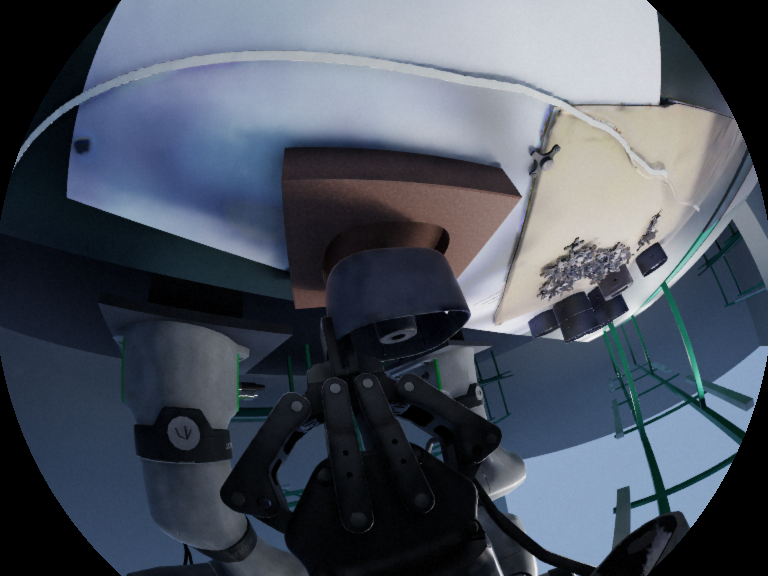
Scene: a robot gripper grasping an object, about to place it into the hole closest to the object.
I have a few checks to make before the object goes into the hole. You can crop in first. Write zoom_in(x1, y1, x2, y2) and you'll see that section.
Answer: zoom_in(270, 180, 490, 400)
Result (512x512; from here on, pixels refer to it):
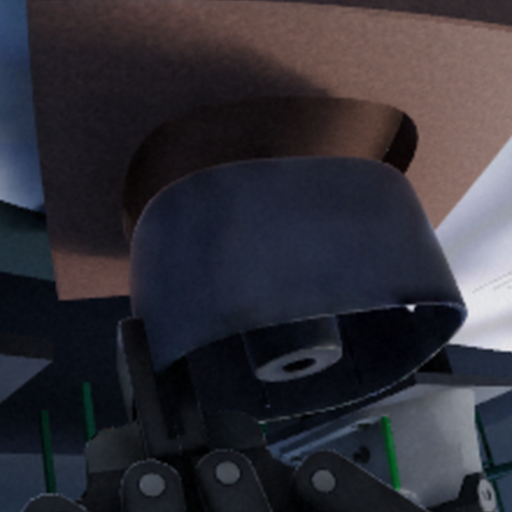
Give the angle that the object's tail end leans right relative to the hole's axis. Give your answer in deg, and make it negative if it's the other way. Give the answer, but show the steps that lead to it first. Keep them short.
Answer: Leading end at x=264, y=236
30 mm back along its center line: x=289, y=331
If it were straight, that would be at x=287, y=332
The difference has a component of 2.9 px right
At about 3.75 px/mm, that's 2.9 / 3.75 = 0.8 mm
Its tail end leans asin(0.8 / 30) = 2° that way, so its leading end points left
Final answer: +2
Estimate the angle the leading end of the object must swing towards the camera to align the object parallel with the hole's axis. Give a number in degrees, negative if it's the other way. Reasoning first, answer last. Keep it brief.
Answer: Leading end at x=264, y=236
30 mm back along its center line: x=289, y=331
If it were straight, that would be at x=287, y=332
The difference has a component of 0.8 px towards the camera
At about 1.24 px/mm, that's 0.8 / 1.24 = 0.6 mm
Its tail end leans asin(0.6 / 30) = 1° that way, so its leading end points away from the camera
Final answer: +1
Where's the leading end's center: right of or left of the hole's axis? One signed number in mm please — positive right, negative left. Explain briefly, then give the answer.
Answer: Leading end at x=264, y=236, hole at x=267, y=194
Gap along the axis ≈ 13.4 mm
Pushed straight in, it lands at x=255, y=197
Its miss has a component of 12.7 px left
Scale that way ≈ 3.35 px/mm
Offset = 12.7 / 3.35 = 3.8 mm
Final answer: -3.8
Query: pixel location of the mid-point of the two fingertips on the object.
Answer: x=145, y=337
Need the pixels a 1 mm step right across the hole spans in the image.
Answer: 3.4
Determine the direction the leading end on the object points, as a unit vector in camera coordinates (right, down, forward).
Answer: [-0.22, -0.85, 0.47]
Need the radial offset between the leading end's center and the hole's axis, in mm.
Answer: 3.8 mm
